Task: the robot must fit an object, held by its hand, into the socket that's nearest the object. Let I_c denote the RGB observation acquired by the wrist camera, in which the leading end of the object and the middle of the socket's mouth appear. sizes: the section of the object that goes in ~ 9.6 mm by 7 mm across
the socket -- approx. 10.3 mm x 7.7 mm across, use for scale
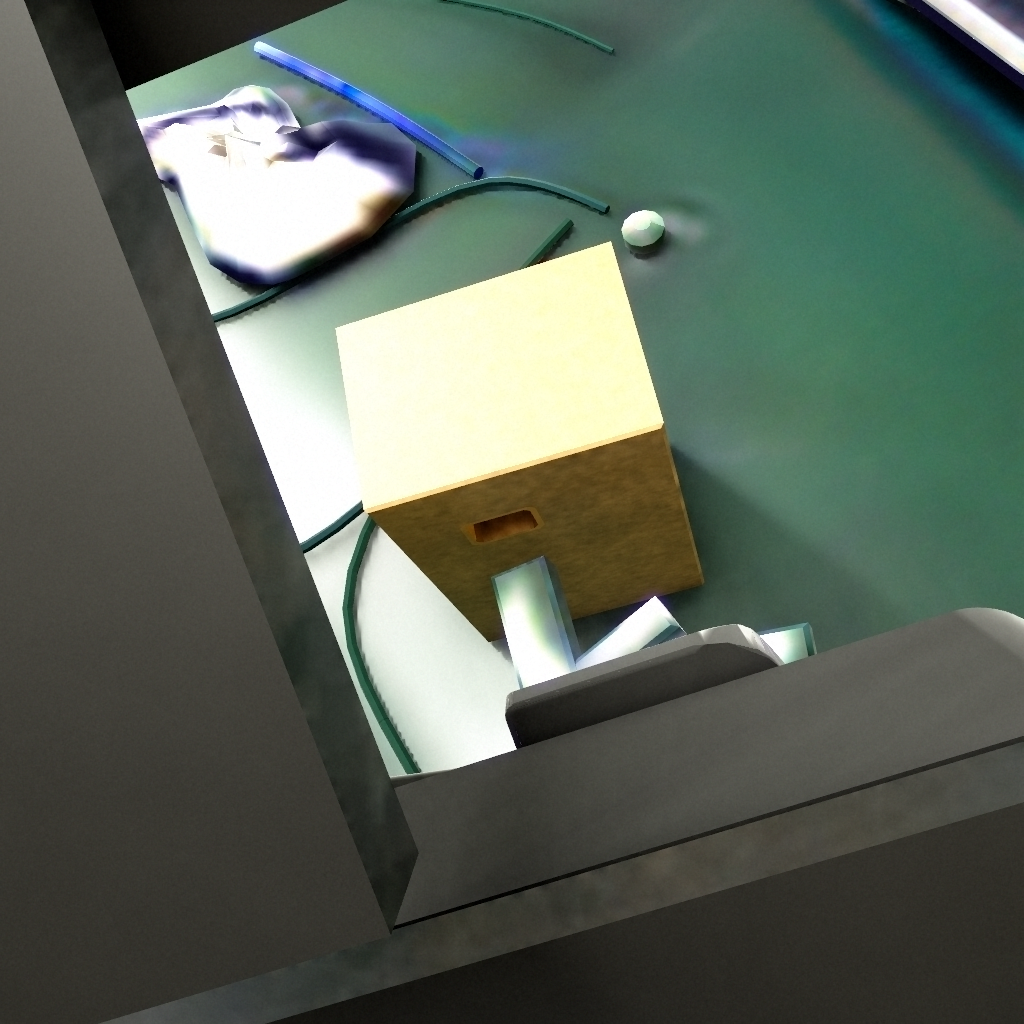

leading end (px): [523, 570]
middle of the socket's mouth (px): [503, 526]
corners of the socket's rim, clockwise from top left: [465, 526], [528, 508], [539, 526], [478, 543]
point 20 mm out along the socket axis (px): [528, 646]
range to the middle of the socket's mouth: 17.6 cm
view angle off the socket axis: 66°
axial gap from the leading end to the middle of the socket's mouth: 8 mm
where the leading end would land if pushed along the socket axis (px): [513, 525]
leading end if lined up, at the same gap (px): [512, 571]

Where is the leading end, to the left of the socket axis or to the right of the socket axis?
right

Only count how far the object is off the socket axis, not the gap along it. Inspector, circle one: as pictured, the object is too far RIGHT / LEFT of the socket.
Right

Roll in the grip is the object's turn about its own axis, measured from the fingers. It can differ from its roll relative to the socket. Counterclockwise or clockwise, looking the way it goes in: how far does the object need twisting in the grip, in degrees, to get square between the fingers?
clockwise, 8 degrees

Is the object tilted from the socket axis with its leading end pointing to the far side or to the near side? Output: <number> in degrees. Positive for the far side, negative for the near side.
+1

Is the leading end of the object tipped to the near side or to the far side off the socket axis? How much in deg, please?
1° to the far side

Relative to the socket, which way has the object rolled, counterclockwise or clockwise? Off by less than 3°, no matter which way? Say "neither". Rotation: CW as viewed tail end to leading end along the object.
counterclockwise

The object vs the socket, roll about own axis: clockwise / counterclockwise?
counterclockwise
